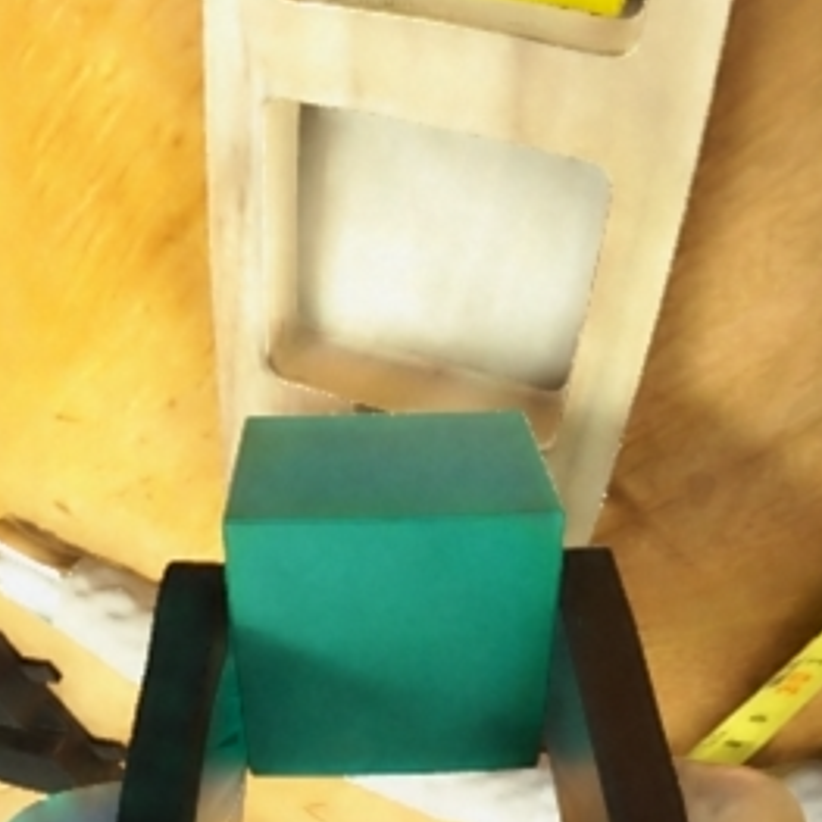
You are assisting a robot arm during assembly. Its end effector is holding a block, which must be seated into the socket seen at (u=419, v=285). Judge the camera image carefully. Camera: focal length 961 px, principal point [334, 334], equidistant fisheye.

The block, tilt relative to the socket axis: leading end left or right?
left
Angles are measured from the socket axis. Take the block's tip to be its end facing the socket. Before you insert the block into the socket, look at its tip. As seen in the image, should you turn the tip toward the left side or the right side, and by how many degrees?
The right side, 14 degrees
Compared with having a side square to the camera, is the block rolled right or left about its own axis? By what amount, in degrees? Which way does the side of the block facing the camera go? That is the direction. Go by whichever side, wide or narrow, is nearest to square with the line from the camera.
right, 3°
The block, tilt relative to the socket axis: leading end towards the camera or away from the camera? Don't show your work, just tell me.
away
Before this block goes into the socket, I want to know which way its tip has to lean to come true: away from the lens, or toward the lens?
Toward the lens
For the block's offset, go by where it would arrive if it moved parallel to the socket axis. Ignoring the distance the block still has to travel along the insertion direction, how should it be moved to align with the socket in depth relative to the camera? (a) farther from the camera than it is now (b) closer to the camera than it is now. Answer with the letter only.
b
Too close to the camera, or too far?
Too far.
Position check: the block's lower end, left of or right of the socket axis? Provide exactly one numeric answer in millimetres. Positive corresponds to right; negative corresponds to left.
+10
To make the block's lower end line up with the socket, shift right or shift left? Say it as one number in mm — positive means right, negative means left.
-10
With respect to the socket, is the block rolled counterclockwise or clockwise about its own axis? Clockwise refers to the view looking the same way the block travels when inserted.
counterclockwise
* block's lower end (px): [386, 538]
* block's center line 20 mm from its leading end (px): [393, 640]
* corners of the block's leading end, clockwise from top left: [243, 413], [525, 406], [509, 643], [262, 650]
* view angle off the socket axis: 36°
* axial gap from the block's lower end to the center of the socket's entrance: 14 mm
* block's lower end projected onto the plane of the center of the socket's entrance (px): [421, 464]
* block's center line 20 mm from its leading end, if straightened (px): [324, 667]
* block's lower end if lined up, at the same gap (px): [378, 354]
